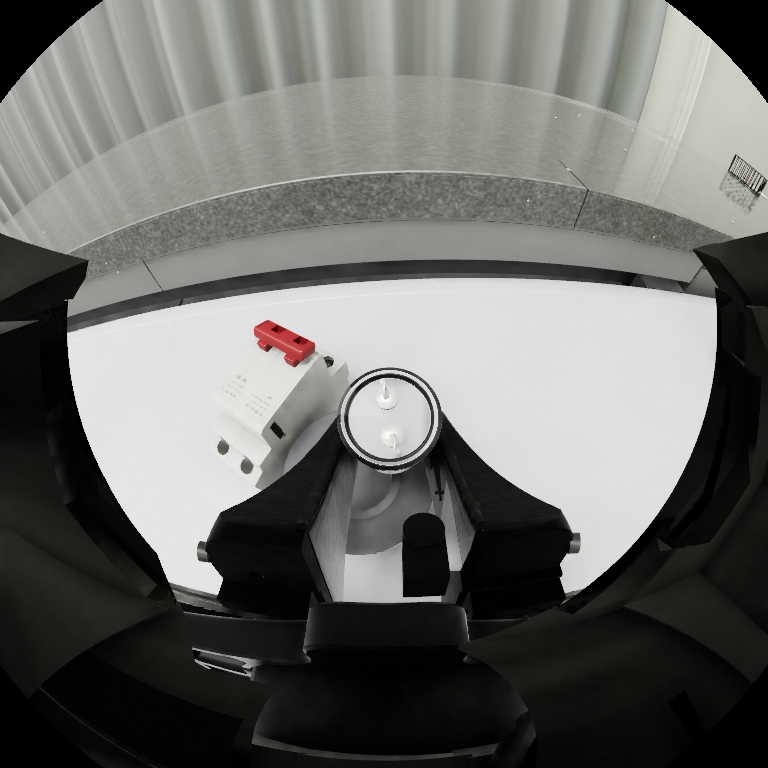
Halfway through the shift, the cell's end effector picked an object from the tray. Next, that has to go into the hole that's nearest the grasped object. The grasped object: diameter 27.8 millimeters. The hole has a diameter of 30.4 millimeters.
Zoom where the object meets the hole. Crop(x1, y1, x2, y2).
crop(240, 350, 490, 600)
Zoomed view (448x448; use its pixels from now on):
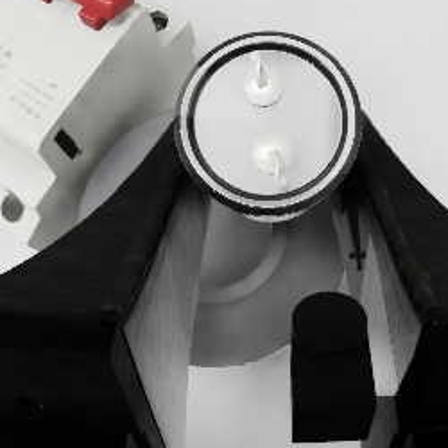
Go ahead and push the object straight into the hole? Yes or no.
No. Swing the object's rear end 2.6° right and 12.2° to the far side, pivoting on its lower end. Shift the object 17.3 mm left and 7.2 mm to the near side. Then push it straight in.
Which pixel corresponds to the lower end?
(270, 158)
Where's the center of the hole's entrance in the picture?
(209, 227)
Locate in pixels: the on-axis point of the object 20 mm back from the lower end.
(269, 144)
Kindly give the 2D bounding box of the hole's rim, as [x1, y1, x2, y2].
[148, 168, 272, 288]
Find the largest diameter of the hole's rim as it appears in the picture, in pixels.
125
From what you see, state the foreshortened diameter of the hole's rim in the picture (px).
119
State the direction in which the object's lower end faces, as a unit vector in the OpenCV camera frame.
[0.03, 0.29, 0.96]
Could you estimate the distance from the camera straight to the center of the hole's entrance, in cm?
14.4 cm
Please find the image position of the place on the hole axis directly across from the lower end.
(199, 207)
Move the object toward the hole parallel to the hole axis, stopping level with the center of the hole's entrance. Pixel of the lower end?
(271, 184)
